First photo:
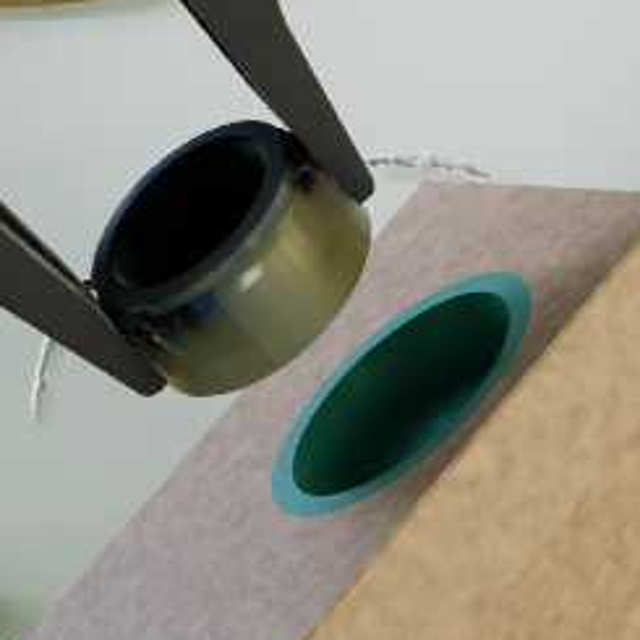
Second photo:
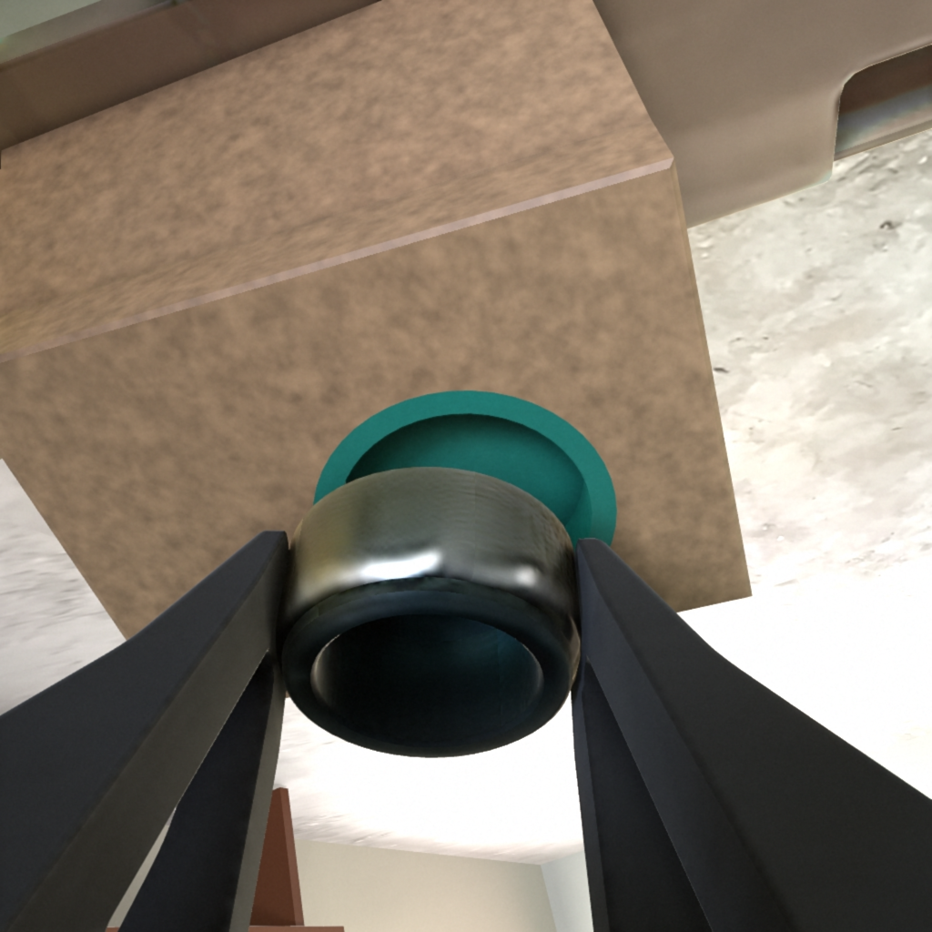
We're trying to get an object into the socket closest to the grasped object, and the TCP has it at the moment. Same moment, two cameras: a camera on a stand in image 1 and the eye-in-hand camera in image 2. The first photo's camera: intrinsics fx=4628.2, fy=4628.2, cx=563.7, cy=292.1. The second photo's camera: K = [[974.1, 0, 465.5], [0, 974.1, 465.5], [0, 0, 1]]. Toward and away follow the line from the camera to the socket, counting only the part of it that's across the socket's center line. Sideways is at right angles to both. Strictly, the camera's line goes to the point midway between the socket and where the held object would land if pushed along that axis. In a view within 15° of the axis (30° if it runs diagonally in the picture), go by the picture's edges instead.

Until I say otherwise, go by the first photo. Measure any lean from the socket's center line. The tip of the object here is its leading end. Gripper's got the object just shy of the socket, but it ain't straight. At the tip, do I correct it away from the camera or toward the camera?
Toward
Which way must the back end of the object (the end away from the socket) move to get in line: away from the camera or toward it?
Away from the camera
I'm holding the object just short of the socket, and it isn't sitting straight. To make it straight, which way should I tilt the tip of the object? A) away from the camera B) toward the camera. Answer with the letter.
B
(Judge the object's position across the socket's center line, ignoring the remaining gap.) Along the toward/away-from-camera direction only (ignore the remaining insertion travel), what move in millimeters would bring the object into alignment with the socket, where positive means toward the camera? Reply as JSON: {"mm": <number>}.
{"mm": 8}
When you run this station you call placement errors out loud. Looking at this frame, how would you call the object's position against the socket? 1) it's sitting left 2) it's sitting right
1
